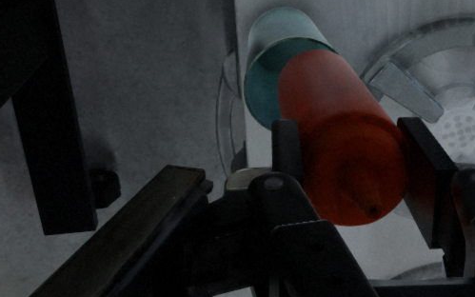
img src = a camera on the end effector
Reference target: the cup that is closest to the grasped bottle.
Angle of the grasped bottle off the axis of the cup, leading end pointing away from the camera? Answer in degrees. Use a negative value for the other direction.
7

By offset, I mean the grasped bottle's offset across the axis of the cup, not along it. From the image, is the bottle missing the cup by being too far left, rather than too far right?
No

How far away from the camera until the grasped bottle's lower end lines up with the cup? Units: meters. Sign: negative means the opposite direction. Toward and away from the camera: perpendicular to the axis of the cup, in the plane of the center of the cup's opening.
0.0003
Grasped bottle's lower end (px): (316, 87)
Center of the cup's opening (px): (297, 88)
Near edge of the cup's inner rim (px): (281, 42)
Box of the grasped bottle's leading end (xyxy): [277, 48, 355, 124]
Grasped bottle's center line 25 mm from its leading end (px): (324, 105)
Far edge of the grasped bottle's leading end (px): (327, 122)
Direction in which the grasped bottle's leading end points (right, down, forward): [-0.06, -0.23, 0.97]
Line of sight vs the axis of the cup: 24°
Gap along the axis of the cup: 0.0056 m
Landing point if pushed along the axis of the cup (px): (314, 82)
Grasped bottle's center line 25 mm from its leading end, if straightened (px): (325, 112)
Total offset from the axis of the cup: 0.0082 m
